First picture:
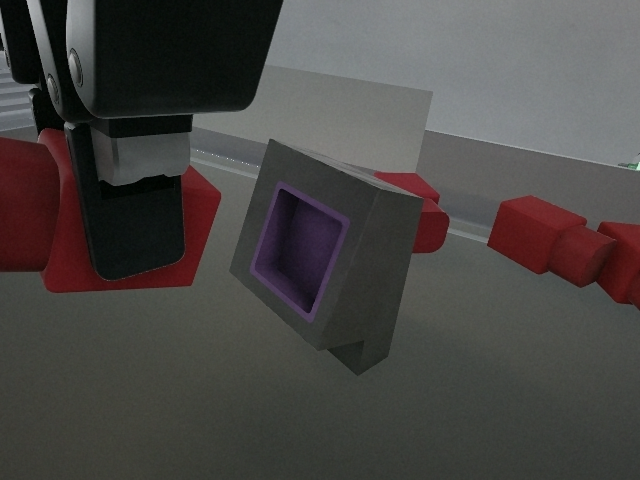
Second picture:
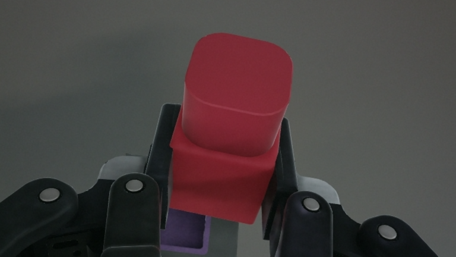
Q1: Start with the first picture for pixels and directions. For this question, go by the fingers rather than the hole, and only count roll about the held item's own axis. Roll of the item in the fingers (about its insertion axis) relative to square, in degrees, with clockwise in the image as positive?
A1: 6°
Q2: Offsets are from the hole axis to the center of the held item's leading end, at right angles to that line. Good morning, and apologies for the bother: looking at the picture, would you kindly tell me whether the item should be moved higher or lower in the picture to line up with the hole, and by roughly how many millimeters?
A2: Lower, by 8 mm
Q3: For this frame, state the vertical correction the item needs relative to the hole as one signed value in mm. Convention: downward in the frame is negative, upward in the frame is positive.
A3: -8 mm
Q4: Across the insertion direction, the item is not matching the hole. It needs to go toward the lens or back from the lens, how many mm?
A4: Toward the lens, 17 mm.
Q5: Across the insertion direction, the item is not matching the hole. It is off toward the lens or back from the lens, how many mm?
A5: Back from the lens, 17 mm.
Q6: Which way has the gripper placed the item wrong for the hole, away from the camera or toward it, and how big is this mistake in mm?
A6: Away from the camera, 17 mm.
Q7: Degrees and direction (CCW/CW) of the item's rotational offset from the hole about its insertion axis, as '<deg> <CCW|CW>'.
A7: 5 CW
